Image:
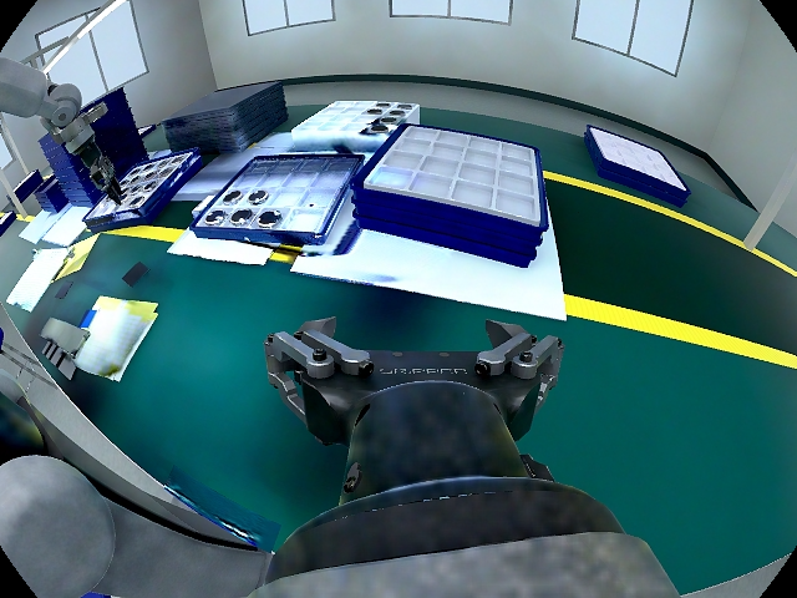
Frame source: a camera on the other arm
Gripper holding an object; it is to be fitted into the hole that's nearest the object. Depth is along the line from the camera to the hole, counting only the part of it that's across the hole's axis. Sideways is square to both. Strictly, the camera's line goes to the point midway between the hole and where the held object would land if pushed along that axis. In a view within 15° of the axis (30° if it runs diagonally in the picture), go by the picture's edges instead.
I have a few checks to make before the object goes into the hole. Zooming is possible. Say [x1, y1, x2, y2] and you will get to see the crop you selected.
[50, 150, 180, 280]
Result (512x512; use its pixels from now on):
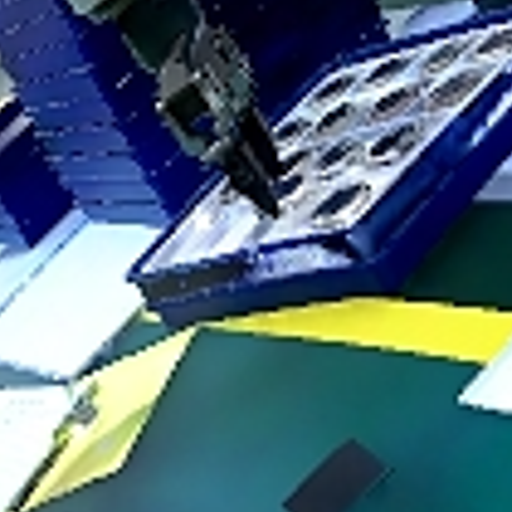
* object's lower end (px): [285, 204]
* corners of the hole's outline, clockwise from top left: [285, 193], [335, 182], [284, 239], [235, 249]
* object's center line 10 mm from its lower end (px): [281, 191]
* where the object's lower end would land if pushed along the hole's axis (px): [287, 208]
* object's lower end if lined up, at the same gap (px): [282, 211]
